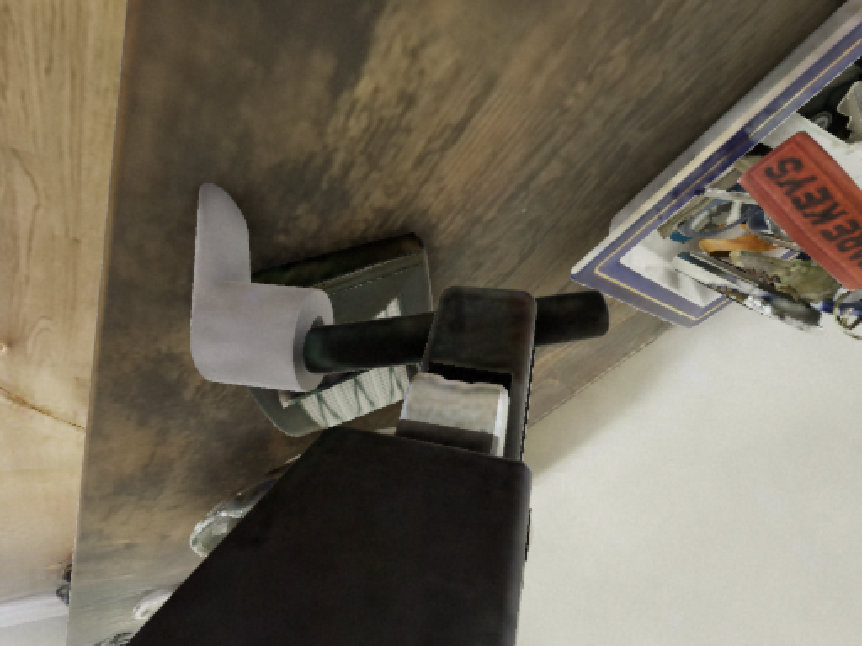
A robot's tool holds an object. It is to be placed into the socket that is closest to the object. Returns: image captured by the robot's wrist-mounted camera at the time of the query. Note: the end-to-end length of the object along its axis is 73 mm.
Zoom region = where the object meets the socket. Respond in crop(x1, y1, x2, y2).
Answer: crop(230, 230, 450, 450)
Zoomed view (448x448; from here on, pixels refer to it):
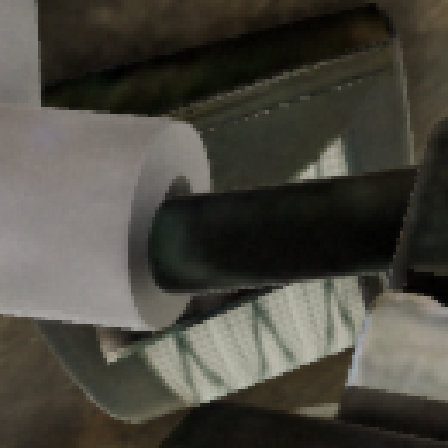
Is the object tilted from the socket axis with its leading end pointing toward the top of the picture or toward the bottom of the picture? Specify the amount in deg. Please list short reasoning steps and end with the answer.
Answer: Leading end at (159, 248)
30 mm back along its center line: (395, 217)
If it were straight, that would be at (397, 273)
The difference has a component of 55.1 px toward the top of the picture
At about 8.37 px/mm, that's 55.1 / 8.37 = 6.6 mm
Its back end leans asin(6.6 / 30) = 13° that way, so its leading end points toward the bottom of the picture
=> 13 deg down
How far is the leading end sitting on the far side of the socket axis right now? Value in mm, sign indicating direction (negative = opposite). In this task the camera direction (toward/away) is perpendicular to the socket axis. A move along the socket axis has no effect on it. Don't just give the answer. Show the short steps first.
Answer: Leading end at (159, 248), socket at (174, 225)
Gap along the axis ≈ 1.9 mm
Pushed straight in, it lands at (145, 246)
Its miss has a component of 26.4 px nearer to the camera
Scale that way ≈ 3.08 px/mm
Offset = 26.4 / 3.08 = 8.6 mm
=> -8.6
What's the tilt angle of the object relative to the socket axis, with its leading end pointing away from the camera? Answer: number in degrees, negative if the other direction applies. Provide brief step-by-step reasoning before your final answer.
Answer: If it were straight, the object would be seen about 67° from end-on
It's seen about 65° from end-on
Its back end leans 67 - 65 = 2° nearer to the camera, so its leading end points further from the camera
=> +2
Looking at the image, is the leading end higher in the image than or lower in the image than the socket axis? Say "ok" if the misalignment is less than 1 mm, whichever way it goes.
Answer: Lower
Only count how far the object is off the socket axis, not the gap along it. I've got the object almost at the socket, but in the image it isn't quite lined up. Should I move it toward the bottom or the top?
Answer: top
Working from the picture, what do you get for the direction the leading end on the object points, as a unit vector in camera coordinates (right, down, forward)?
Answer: [-0.98, 0.13, 0.15]
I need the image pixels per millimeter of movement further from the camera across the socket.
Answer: 2.9
